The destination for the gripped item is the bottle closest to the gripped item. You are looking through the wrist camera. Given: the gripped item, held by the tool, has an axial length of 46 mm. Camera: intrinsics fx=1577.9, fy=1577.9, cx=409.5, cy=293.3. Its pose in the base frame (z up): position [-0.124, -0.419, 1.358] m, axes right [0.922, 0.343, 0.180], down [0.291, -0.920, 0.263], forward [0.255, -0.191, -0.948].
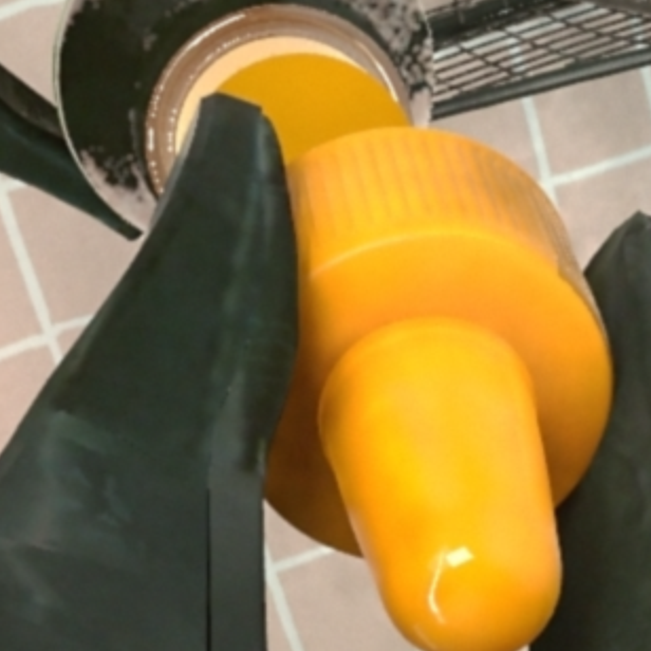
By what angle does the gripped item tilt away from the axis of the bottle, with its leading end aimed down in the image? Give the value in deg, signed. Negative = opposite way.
-10
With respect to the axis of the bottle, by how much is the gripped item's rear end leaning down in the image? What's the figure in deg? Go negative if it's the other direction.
10
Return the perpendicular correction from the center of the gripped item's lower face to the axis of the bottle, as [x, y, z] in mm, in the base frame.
[-5.6, 2.8, 0.0]
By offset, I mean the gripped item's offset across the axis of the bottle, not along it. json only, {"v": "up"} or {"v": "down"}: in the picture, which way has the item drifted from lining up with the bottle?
{"v": "down"}
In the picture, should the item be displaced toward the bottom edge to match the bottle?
No
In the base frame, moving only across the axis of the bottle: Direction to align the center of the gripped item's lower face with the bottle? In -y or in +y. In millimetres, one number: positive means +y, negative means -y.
2.8
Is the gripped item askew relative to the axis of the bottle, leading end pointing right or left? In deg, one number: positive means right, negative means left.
3
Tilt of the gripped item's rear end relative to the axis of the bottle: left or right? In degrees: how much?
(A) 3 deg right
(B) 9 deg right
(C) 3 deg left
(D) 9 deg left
C
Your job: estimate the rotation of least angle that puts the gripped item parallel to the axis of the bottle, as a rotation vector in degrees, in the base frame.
[-11, 0, 0]
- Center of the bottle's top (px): (301, 172)
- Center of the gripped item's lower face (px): (395, 296)
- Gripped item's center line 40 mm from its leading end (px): (463, 566)
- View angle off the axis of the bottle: 13 deg
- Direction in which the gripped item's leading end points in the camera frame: [-0.12, -0.44, 0.89]
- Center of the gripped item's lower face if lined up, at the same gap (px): (346, 247)
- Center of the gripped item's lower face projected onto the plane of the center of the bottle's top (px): (342, 212)
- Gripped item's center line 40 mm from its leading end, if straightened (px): (504, 463)
